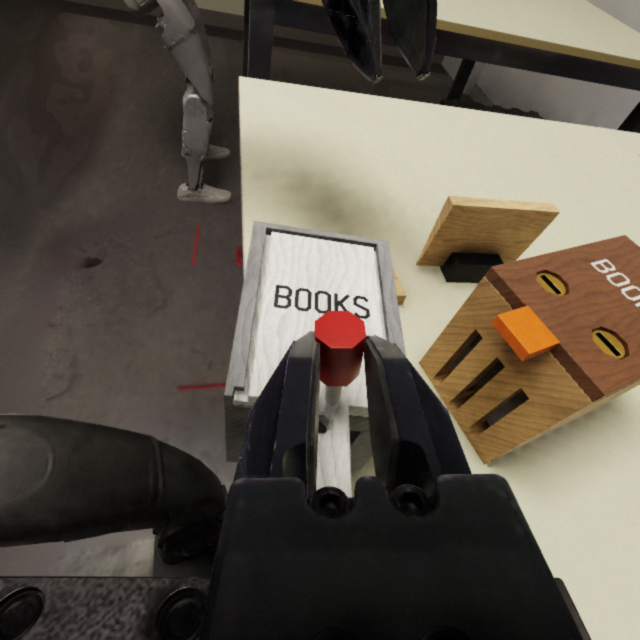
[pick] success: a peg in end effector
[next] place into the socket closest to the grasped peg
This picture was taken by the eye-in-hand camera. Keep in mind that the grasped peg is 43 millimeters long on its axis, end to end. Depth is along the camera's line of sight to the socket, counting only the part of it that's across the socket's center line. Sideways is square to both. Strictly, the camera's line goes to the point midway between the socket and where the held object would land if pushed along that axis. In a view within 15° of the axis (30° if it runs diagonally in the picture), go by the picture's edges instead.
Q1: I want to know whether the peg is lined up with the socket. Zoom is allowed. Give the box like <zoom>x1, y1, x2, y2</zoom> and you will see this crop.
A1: <zoom>280, 350, 380, 450</zoom>
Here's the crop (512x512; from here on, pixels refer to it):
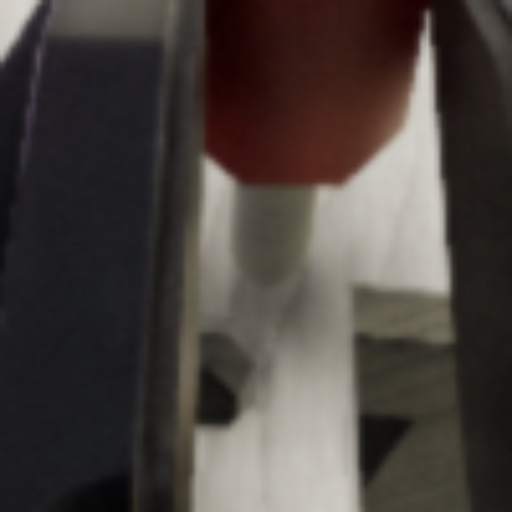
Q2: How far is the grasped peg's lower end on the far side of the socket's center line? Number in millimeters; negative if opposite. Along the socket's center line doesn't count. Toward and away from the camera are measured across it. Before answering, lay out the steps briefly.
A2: Leading end at (266, 273), socket at (210, 373)
Gap along the axis ≈ 3.2 mm
Pushed straight in, it lands at (257, 291)
Its miss has a component of 94.5 px further from the camera
Scale that way ≈ 12.41 px/mm
Offset = 94.5 / 12.41 = 7.6 mm
Answer: 7.6
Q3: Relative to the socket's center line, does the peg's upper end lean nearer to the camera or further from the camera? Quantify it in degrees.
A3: further, 1°
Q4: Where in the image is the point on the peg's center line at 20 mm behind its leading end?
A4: (283, 117)
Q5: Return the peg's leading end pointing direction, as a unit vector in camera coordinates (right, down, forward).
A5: [-0.03, 0.68, 0.73]
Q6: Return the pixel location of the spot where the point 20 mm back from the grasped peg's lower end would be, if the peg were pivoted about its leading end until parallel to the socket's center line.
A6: (329, 144)
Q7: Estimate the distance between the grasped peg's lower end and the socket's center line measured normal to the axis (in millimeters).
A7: 7.6 mm
